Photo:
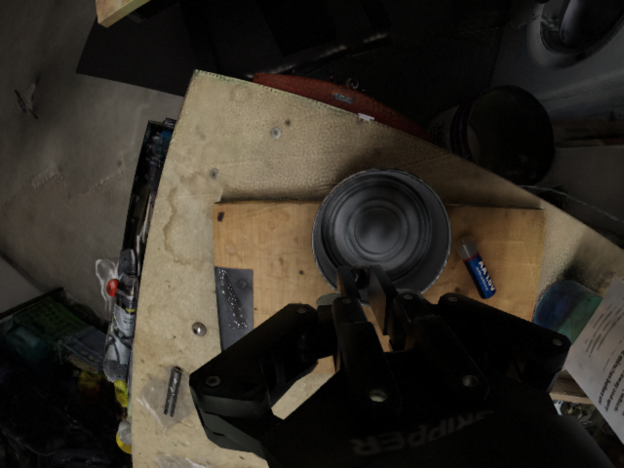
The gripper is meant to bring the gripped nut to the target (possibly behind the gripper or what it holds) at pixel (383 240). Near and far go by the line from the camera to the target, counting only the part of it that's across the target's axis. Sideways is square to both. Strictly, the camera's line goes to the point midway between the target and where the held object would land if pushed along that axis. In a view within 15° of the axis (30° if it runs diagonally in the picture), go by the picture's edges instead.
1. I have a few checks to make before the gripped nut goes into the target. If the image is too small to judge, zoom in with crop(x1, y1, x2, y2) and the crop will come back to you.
crop(210, 110, 510, 410)
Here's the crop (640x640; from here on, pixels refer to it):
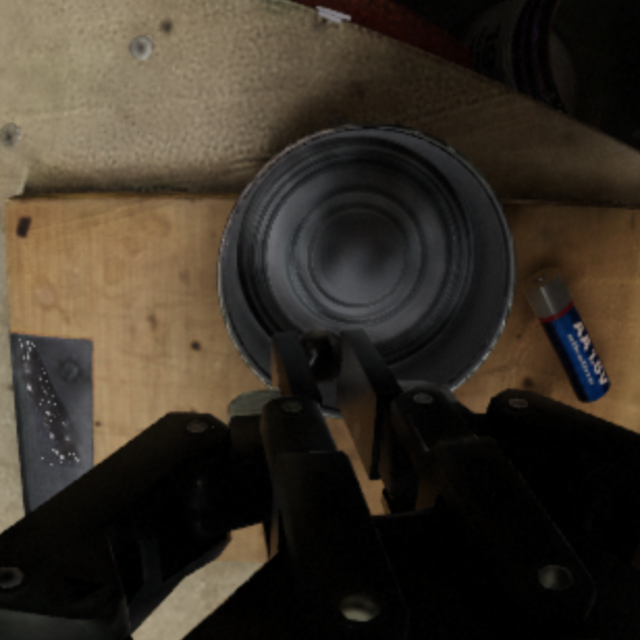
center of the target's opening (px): (370, 278)
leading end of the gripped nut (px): (317, 355)
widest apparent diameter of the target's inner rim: 295 px
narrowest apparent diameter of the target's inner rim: 284 px
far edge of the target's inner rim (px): (414, 407)
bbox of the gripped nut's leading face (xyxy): [288, 328, 346, 381]
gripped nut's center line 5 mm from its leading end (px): (320, 363)
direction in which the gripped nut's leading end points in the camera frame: [-0.03, -0.25, 0.97]
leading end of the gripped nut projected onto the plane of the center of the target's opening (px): (313, 334)
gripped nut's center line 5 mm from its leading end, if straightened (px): (318, 362)

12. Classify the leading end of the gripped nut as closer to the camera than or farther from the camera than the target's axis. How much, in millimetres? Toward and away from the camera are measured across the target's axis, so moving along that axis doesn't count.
farther, 9.7 mm
